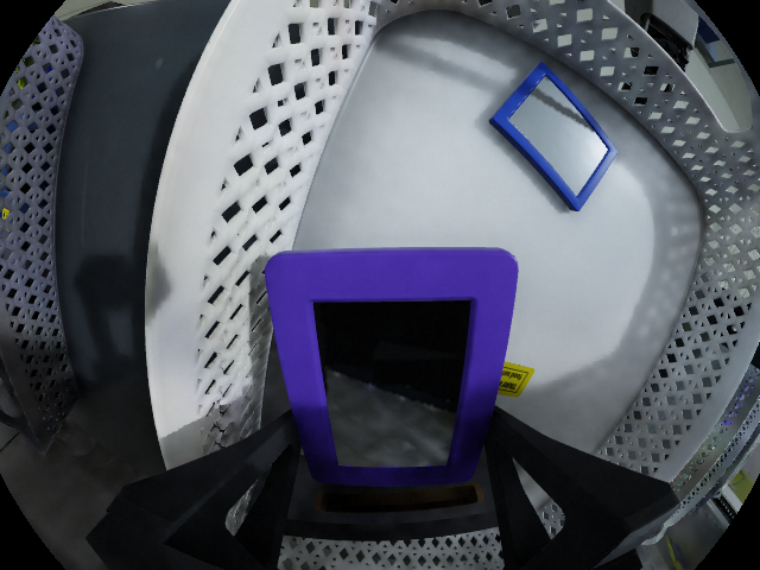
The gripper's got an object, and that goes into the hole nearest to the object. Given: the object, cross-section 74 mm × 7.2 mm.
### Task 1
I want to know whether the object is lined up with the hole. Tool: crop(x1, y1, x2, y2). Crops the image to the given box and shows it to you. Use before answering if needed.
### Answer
crop(140, 140, 560, 560)
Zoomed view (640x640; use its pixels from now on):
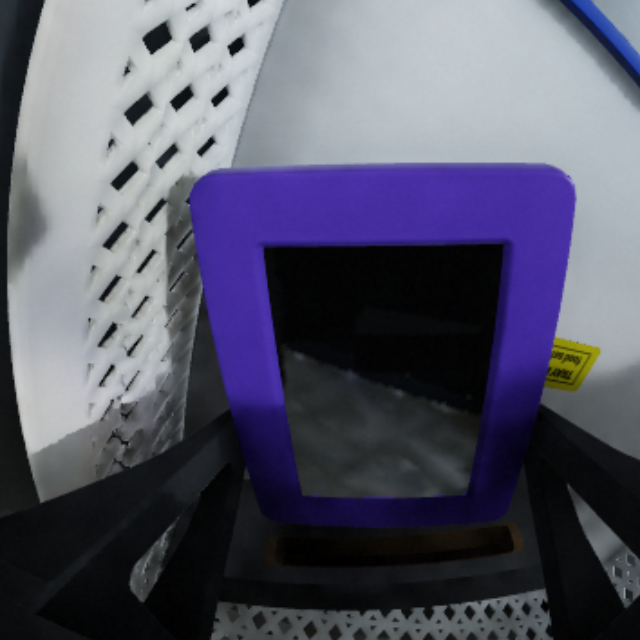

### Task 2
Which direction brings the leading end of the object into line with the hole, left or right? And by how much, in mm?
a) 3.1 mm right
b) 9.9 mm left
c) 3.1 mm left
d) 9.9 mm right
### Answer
a

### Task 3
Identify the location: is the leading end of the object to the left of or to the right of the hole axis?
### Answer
Left

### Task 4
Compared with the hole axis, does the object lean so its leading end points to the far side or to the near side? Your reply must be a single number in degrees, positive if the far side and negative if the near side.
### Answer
1

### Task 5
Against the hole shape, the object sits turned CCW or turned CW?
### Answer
CW

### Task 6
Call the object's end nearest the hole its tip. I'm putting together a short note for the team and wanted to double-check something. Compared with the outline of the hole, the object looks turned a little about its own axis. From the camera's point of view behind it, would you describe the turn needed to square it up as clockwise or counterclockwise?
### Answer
Counterclockwise
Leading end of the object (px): [384, 519]
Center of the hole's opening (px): [394, 550]
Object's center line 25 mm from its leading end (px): [384, 471]
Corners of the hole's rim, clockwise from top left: [277, 536], [508, 524], [515, 551], [273, 564]
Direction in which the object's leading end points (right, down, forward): [0.03, 0.95, 0.32]
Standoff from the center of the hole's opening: 17.3 mm
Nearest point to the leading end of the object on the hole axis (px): [394, 523]
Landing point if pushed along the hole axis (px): [385, 546]
